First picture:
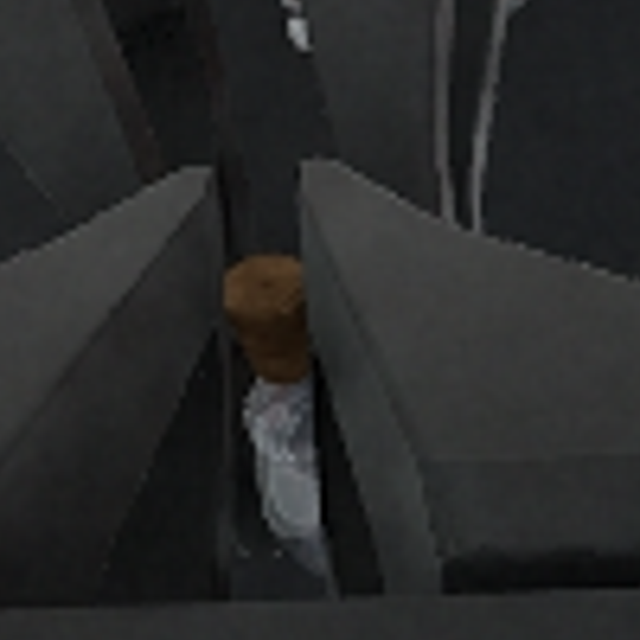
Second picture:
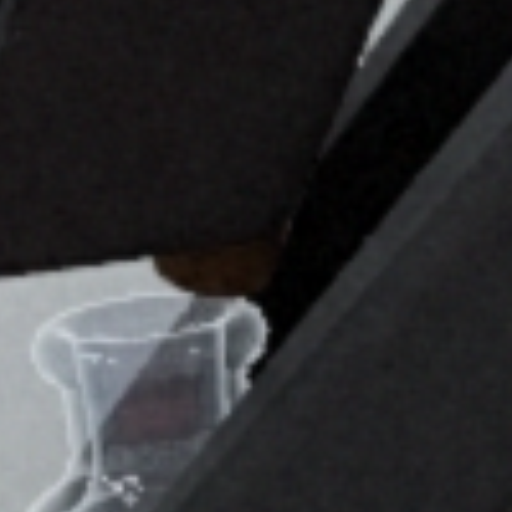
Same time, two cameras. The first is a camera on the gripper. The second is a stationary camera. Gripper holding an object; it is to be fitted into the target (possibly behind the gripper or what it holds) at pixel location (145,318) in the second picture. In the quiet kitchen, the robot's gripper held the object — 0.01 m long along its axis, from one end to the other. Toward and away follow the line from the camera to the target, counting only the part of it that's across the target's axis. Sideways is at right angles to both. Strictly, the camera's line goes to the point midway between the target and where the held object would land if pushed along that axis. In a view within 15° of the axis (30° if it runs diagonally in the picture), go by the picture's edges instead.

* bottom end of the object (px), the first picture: (289, 367)
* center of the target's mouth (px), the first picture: (302, 403)
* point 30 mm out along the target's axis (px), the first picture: (165, 202)
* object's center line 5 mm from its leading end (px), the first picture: (275, 325)
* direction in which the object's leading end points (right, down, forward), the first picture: [0.28, 0.76, 0.58]
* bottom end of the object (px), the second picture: (208, 285)
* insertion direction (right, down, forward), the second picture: [0.14, 0.97, 0.19]
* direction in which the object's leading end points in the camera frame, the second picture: [-0.07, 0.94, 0.32]
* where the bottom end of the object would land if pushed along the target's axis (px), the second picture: (211, 308)
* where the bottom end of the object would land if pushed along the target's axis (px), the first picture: (293, 373)
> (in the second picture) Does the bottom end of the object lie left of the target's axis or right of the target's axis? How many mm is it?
3.0 mm right
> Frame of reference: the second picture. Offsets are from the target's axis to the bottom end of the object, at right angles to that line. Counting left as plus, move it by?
3.0 mm
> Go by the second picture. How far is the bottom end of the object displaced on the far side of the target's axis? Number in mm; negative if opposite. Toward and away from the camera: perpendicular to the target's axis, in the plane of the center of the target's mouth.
0.7
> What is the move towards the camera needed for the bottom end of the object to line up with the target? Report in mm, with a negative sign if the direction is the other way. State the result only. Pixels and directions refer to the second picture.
0.7
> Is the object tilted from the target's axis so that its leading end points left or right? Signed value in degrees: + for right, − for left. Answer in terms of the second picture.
-13.4
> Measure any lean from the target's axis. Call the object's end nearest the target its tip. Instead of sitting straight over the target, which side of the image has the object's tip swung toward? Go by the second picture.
Left
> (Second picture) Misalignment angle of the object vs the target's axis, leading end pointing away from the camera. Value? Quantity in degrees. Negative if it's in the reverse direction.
5.1
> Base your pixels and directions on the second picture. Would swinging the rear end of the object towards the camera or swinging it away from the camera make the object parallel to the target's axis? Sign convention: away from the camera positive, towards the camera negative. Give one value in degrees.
5.1
